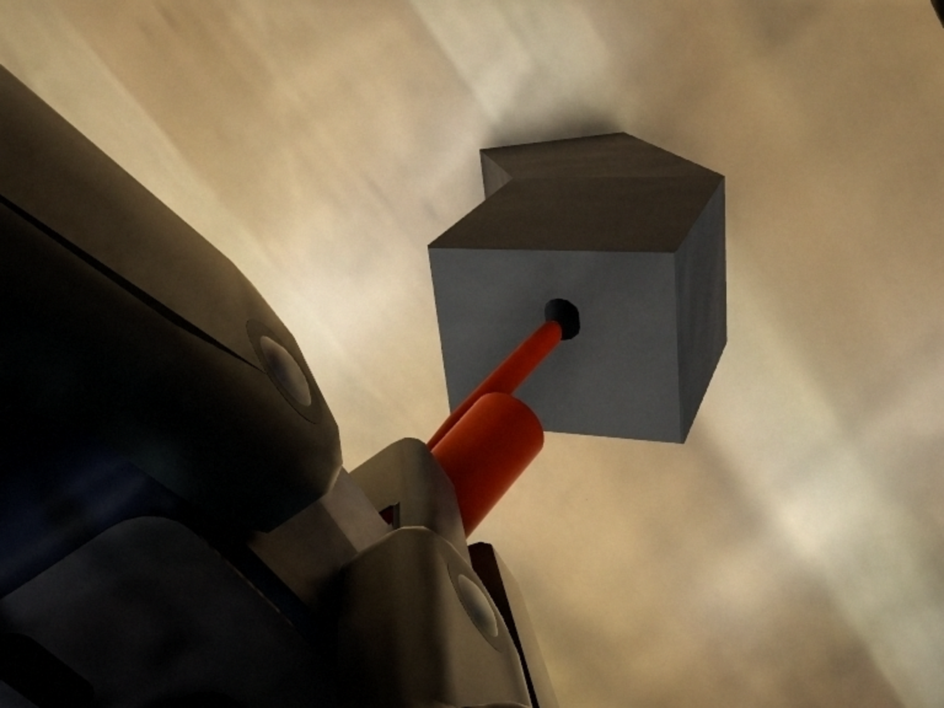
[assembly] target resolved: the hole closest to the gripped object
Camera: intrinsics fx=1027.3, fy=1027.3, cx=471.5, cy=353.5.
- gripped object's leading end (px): (555, 328)
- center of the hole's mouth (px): (562, 319)
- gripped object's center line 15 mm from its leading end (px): (502, 385)
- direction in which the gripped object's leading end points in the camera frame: [0.50, -0.49, 0.71]
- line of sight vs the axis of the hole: 29°
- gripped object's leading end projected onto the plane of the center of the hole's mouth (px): (562, 320)
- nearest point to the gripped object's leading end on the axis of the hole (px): (555, 327)
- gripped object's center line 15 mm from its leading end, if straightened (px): (518, 375)
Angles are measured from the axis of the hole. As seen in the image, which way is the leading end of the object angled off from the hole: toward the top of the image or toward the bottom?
top
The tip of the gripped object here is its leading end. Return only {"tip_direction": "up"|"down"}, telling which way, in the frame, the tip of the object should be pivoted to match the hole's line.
{"tip_direction": "down"}
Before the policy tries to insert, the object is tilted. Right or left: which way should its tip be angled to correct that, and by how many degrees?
Left, 8 degrees
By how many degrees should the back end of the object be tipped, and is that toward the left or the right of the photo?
8°, toward the right.
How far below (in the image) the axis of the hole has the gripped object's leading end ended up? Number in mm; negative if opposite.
0
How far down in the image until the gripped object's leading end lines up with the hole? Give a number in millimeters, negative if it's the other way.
0
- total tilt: 11°
